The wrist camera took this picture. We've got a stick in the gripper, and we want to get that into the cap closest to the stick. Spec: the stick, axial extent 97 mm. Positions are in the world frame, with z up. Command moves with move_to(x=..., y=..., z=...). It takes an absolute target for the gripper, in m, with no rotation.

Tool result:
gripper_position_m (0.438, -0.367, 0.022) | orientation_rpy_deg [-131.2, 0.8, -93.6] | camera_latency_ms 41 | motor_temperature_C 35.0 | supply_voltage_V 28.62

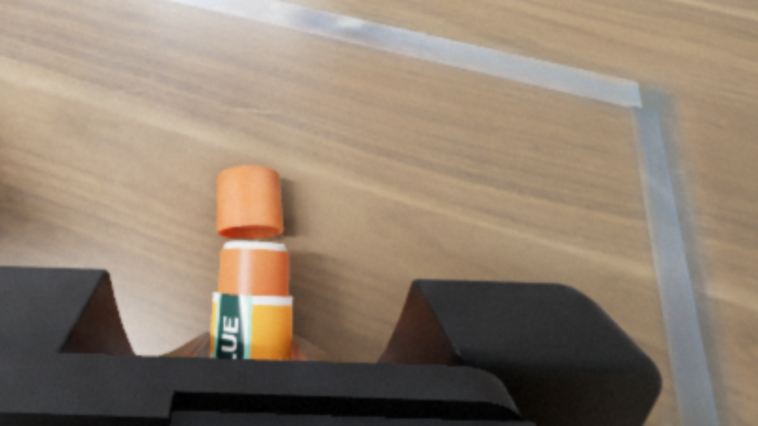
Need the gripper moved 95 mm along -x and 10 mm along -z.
move_to(x=0.343, y=-0.367, z=0.012)
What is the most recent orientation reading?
[-131.2, 0.8, -93.6]
